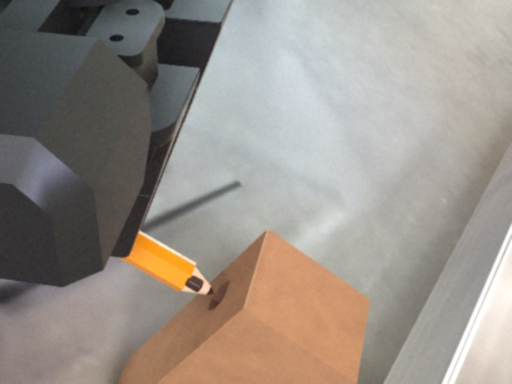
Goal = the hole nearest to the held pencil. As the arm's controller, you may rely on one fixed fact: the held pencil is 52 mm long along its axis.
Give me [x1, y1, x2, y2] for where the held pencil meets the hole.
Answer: [80, 200, 250, 370]
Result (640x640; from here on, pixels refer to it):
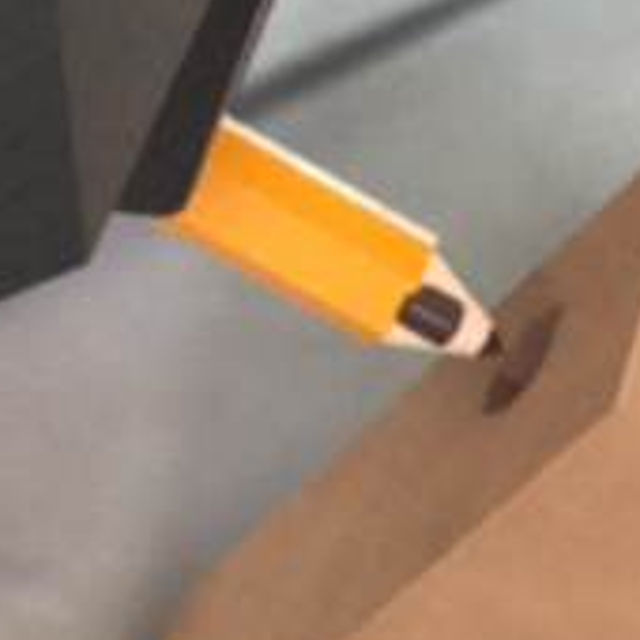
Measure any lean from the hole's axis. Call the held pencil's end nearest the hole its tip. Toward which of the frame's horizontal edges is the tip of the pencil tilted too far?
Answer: Toward the top edge
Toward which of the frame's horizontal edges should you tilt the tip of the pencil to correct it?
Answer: Toward the bottom edge
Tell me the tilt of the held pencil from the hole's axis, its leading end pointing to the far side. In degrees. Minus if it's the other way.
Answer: -3
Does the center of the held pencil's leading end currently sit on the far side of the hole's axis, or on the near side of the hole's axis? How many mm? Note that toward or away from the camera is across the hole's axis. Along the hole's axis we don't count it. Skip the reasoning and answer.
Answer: 0.1 mm to the near side
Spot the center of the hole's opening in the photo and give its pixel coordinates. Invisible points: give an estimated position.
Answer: [523, 360]
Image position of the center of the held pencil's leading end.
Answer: [507, 354]
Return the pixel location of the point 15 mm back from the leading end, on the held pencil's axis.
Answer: [349, 264]
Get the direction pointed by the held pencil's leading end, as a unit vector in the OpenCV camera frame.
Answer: [0.84, 0.50, 0.20]
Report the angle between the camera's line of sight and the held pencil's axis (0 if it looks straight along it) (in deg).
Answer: 78
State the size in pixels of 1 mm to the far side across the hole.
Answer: 3.2
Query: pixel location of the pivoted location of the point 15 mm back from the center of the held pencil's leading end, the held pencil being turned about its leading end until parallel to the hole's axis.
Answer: [357, 254]
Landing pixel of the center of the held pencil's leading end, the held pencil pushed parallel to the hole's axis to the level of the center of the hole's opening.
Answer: [521, 363]
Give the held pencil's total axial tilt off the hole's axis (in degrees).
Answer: 5
